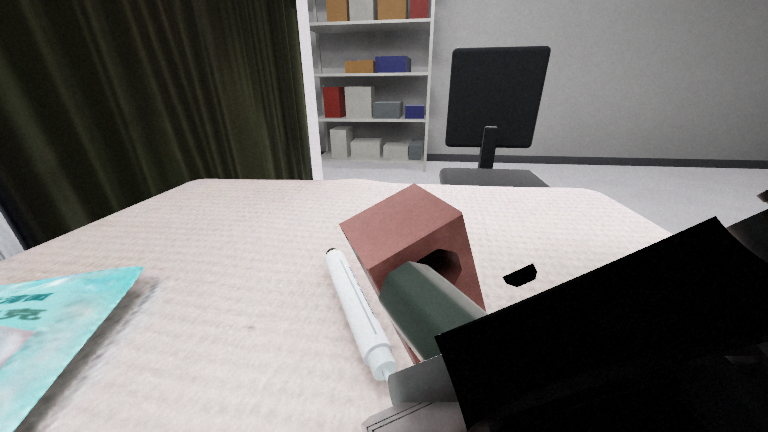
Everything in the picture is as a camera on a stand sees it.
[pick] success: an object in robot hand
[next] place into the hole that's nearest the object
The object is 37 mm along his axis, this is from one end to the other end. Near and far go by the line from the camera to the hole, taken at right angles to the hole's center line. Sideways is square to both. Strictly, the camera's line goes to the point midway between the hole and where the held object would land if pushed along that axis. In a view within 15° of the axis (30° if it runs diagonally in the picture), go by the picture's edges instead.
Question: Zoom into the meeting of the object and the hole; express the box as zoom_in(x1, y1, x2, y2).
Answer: zoom_in(300, 192, 540, 432)
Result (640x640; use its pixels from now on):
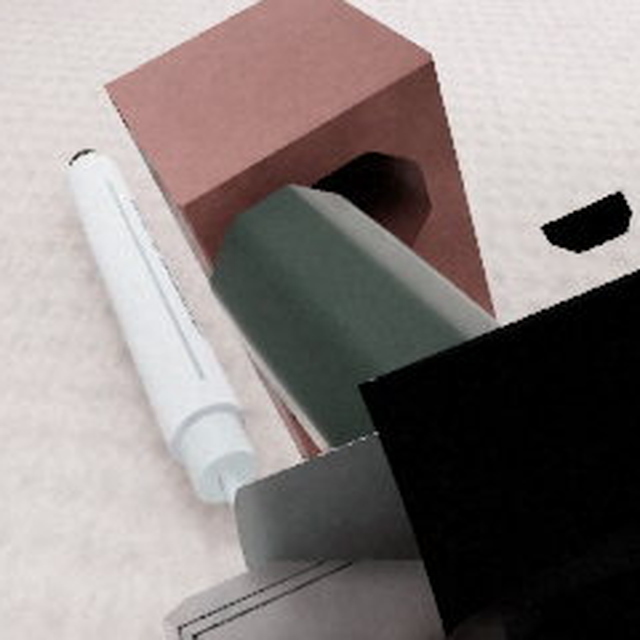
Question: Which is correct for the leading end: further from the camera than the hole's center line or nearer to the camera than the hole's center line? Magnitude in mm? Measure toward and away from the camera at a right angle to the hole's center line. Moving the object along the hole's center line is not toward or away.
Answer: Nearer, 5.5 mm
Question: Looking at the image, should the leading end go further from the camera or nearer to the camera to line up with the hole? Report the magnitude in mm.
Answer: Further, 5.5 mm
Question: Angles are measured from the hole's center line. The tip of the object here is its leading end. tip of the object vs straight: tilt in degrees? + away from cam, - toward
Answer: +7.8°
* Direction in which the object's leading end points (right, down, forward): [-0.37, -0.23, 0.90]
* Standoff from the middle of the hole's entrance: 2.5 mm
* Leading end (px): [288, 263]
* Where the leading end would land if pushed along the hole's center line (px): [276, 247]
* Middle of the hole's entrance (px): [360, 226]
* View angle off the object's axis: 39.0°
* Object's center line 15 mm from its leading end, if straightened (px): [377, 380]
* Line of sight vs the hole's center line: 48.3°
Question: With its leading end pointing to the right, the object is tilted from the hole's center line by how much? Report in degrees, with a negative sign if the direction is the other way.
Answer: -4.8
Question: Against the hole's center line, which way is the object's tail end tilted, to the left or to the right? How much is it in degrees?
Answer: Right, 4.8°
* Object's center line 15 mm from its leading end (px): [377, 355]
